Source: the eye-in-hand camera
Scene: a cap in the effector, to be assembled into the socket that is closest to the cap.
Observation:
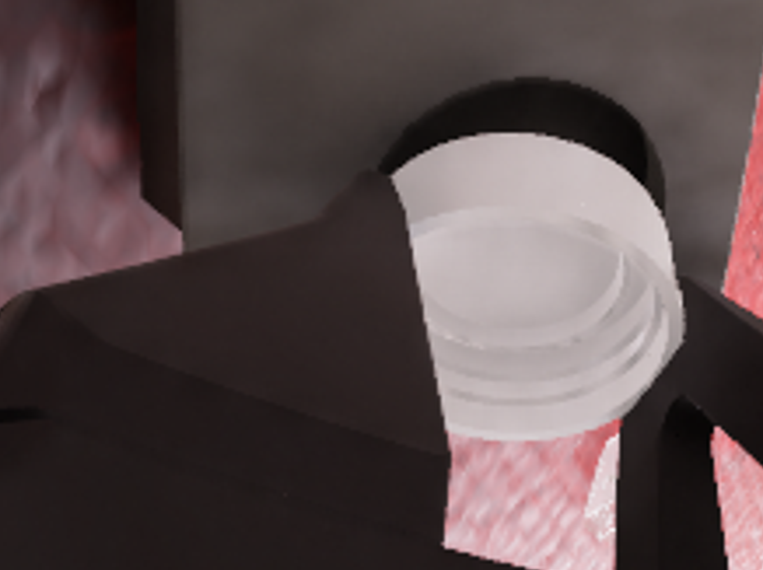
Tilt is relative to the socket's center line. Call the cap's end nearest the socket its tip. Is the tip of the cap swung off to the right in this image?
Yes.
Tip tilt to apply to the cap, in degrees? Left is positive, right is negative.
+14°
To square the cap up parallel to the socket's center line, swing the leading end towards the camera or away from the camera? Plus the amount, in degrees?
Away, 7°
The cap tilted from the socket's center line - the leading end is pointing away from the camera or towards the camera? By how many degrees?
Towards, 7°
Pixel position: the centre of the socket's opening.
(518, 215)
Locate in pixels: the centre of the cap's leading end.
(514, 246)
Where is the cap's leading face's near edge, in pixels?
(471, 129)
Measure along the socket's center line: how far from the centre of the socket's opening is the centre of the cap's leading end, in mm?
6.2 mm
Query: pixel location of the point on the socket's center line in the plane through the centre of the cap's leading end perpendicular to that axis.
(528, 244)
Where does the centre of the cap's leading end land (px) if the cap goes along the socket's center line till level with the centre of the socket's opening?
(505, 217)
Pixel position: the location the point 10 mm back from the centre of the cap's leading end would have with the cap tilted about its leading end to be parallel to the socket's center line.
(530, 297)
